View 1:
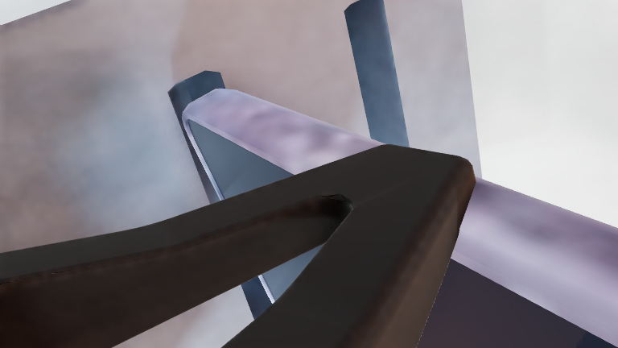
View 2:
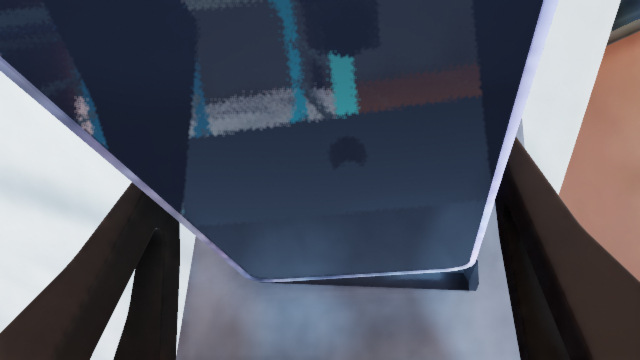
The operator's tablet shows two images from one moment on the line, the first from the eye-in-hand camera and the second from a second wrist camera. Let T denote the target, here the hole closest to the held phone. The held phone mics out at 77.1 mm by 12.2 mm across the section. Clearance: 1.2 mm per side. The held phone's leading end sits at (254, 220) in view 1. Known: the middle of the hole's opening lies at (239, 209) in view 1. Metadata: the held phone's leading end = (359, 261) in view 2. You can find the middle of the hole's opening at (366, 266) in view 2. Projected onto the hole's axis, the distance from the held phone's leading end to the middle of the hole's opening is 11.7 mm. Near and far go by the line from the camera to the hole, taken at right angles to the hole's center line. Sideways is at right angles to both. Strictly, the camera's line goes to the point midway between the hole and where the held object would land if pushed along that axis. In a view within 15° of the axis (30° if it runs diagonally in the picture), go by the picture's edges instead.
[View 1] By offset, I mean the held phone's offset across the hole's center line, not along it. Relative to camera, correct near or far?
Far

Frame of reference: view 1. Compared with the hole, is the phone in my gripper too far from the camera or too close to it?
It's too close to the camera.

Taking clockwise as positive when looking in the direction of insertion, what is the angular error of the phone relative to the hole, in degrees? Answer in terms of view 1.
-5°

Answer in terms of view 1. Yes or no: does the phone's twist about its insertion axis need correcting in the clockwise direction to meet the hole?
Yes

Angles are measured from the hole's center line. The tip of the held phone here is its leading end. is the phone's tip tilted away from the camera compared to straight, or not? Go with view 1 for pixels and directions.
yes

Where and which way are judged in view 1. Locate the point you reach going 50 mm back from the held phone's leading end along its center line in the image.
(369, 305)

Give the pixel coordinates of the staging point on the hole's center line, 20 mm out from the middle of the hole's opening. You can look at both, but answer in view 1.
(278, 235)

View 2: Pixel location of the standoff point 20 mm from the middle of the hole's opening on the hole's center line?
(364, 248)

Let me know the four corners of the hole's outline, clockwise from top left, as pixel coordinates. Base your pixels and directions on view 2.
(260, 244), (477, 251), (479, 291), (256, 282)

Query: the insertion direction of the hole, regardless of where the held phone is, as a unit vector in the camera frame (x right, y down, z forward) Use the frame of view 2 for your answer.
[0.10, 0.43, 0.90]

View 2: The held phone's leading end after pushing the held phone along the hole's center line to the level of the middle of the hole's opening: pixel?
(360, 271)

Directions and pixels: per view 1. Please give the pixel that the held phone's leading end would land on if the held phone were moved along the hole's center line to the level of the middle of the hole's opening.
(232, 206)

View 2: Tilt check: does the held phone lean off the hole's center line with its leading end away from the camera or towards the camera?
away
